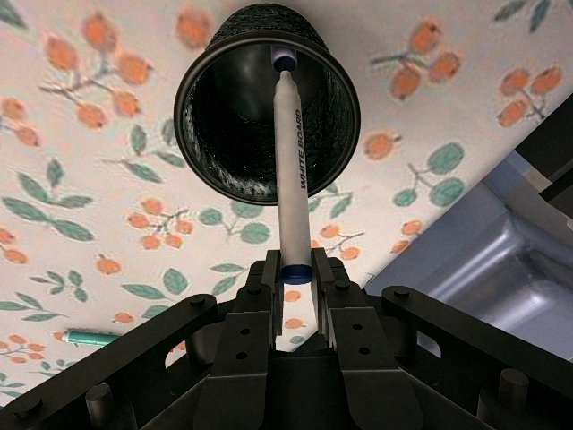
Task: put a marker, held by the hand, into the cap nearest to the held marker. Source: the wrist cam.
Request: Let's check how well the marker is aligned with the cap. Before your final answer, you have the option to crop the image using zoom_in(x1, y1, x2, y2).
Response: zoom_in(240, 20, 340, 120)
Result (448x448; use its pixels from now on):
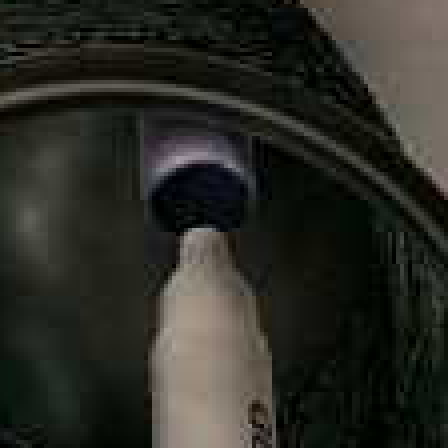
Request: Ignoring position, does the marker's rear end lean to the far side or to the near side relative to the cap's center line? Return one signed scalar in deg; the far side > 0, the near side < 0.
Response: -9
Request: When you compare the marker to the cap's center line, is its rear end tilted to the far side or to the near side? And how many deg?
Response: Near side, 9°
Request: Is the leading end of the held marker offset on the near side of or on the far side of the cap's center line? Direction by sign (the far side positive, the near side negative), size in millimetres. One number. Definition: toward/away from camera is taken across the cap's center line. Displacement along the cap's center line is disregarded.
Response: -2
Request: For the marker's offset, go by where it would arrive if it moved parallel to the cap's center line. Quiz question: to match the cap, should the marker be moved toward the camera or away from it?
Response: Away from it
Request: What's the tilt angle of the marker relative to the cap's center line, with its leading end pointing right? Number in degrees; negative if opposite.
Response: 1
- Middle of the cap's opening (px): [199, 204]
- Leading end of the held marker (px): [201, 215]
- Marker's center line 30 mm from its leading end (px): [211, 379]
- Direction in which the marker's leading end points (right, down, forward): [-0.04, -0.90, 0.44]
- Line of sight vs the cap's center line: 48°
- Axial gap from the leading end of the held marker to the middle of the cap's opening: 3 mm
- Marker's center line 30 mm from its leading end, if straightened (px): [215, 403]
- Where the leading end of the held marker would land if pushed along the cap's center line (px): [200, 194]
